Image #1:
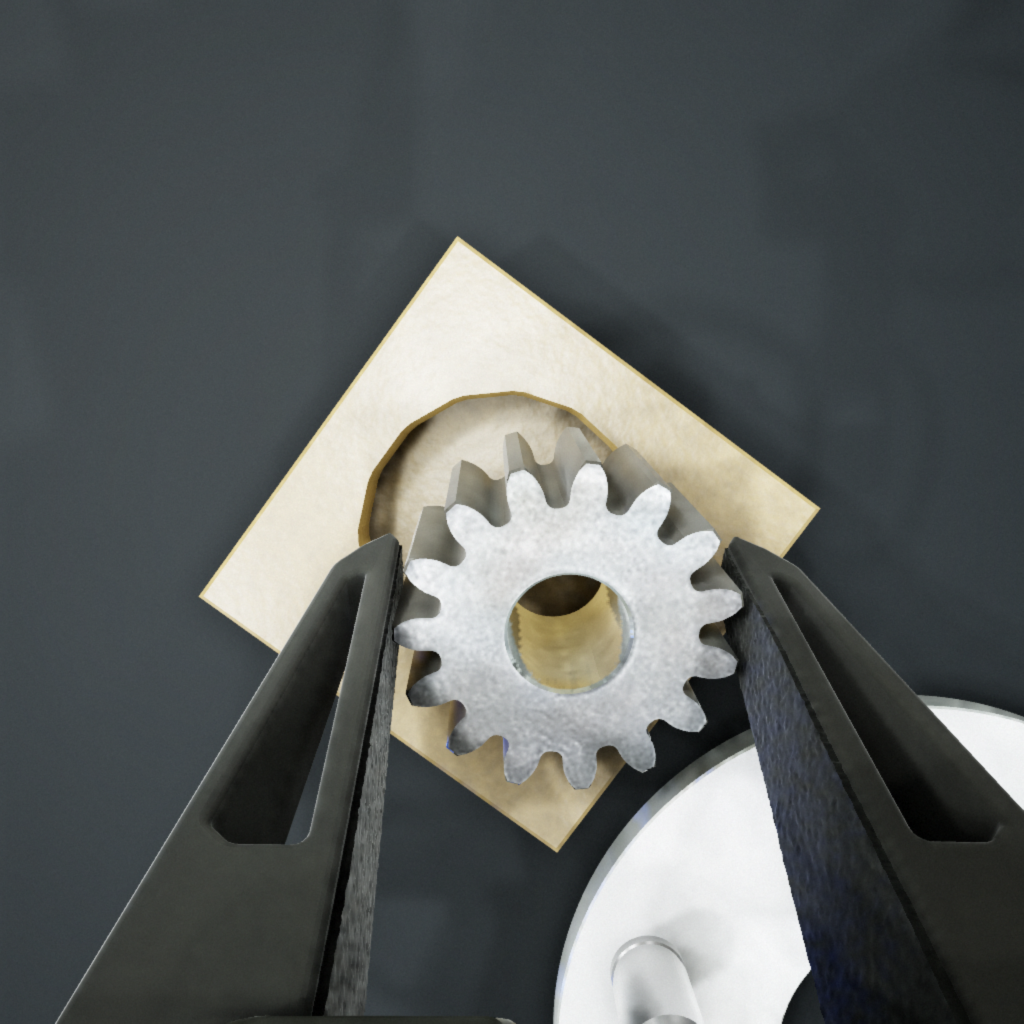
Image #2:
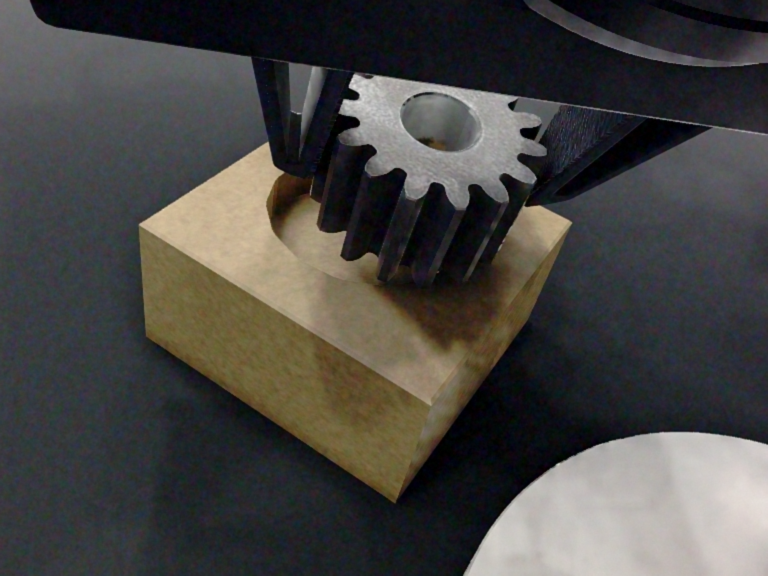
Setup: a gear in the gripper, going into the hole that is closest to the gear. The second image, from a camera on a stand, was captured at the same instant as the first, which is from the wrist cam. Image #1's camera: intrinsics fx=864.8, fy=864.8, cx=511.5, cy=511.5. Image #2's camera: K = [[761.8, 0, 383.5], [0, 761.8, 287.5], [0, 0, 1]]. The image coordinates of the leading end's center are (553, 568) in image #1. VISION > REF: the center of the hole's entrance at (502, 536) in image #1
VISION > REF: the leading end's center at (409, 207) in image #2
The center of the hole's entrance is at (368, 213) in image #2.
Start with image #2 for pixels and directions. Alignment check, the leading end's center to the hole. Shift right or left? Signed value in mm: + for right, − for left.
-8.3
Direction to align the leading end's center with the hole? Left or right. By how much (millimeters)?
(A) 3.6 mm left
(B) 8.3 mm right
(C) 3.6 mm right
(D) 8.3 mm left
D
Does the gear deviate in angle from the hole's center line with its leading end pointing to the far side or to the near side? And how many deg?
Far side, 9.8 degrees
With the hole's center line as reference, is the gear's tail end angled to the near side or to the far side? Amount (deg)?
Near side, 9.8 degrees
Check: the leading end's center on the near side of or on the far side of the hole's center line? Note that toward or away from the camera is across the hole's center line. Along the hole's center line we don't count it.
Near side
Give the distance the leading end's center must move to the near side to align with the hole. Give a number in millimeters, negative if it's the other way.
-2.4
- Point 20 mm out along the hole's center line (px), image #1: (501, 551)
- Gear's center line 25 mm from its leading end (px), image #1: (569, 634)
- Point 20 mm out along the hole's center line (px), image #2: (383, 137)
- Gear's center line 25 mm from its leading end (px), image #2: (440, 120)
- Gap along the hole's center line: 6.2 mm
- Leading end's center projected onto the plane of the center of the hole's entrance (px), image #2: (403, 228)
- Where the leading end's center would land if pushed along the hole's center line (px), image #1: (551, 562)
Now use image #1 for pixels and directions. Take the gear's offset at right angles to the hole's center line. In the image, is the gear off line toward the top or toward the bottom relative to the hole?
Toward the bottom
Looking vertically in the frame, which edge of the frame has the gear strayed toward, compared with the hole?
The bottom edge
